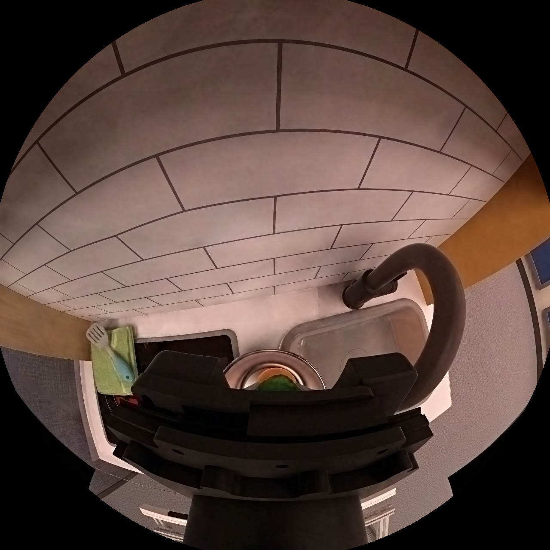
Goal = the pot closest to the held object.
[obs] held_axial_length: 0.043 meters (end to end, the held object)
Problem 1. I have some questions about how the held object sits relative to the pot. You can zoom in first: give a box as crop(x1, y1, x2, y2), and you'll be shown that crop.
crop(160, 240, 410, 490)
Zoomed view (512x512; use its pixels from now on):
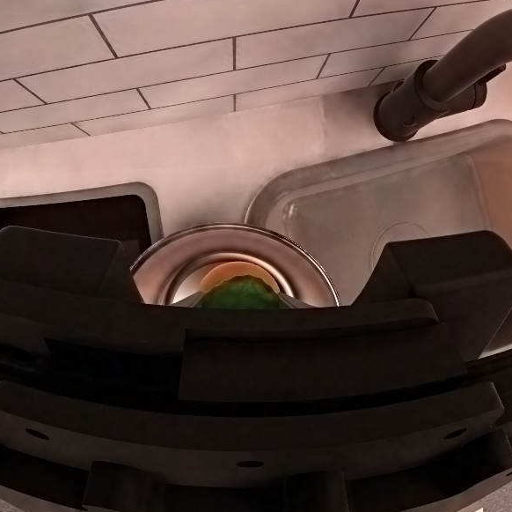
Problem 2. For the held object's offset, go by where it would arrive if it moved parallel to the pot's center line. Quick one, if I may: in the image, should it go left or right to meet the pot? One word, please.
left
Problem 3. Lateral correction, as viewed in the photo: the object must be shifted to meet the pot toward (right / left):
Left
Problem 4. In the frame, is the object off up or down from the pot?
up
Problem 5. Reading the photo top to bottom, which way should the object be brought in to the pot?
Toward the bottom
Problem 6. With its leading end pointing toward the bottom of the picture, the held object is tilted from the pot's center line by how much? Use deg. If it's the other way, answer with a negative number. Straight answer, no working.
+1
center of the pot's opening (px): [226, 333]
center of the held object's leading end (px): [238, 299]
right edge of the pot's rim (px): [338, 328]
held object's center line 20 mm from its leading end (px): [238, 306]
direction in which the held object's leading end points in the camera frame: [0.01, 0.39, 0.92]
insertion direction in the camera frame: [-0.01, 0.38, 0.93]
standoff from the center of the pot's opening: 18.7 mm
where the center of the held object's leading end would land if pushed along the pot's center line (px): [237, 292]
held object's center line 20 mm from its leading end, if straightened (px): [239, 307]
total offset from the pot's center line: 22.9 mm
